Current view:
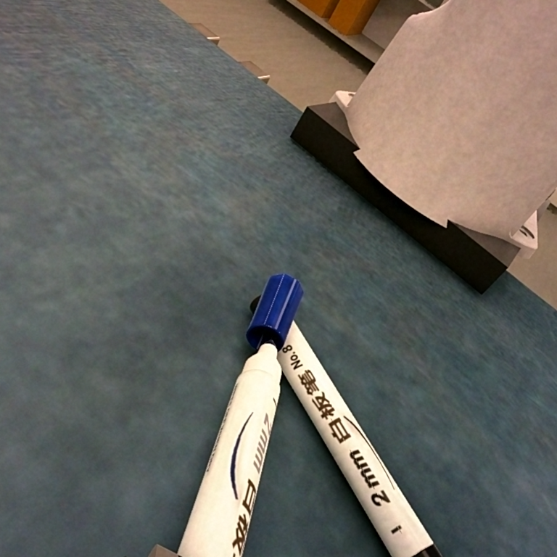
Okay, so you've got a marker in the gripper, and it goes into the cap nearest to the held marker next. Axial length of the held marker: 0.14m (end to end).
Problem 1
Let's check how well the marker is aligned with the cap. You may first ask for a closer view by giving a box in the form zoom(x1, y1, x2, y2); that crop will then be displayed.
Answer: zoom(220, 300, 330, 410)
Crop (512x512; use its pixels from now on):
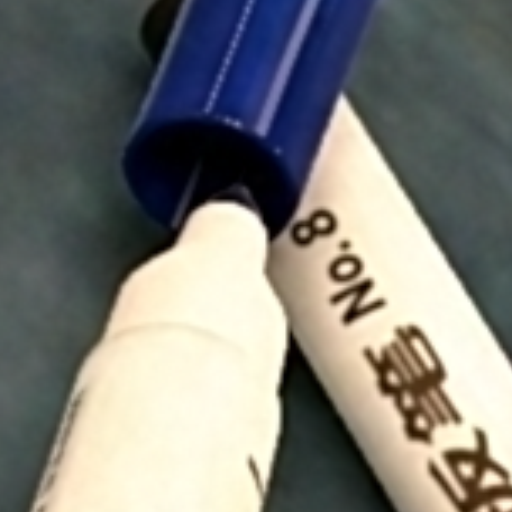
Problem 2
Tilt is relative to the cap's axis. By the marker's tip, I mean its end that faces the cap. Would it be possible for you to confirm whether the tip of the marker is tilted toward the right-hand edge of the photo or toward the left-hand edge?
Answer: It is tilted toward the left-hand edge.
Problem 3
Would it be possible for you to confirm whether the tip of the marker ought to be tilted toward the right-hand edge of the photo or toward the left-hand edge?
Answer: It ought to be tilted toward the right-hand edge.
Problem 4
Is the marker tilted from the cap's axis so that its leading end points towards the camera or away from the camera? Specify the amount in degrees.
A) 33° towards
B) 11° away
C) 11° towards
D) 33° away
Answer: B
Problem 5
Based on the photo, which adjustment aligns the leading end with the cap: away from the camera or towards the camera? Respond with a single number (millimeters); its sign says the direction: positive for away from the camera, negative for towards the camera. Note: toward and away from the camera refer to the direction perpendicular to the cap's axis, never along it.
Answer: 2.9
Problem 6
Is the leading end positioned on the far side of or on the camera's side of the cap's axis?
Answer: Camera's side
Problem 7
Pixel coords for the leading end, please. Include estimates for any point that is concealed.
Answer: (238, 193)
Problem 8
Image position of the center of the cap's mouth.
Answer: (209, 184)
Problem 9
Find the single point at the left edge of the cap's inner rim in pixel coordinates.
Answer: (133, 154)
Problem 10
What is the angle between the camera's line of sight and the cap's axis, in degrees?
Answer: 47°
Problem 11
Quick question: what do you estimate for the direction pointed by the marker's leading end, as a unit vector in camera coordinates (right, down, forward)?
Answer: [0.15, -0.47, 0.87]
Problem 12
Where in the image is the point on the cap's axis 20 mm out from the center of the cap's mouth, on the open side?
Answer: (137, 369)
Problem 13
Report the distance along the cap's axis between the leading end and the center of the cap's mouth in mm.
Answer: 2.5 mm
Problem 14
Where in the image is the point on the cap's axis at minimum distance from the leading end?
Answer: (201, 205)
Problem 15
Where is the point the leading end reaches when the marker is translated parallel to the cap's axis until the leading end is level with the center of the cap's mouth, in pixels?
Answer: (246, 171)
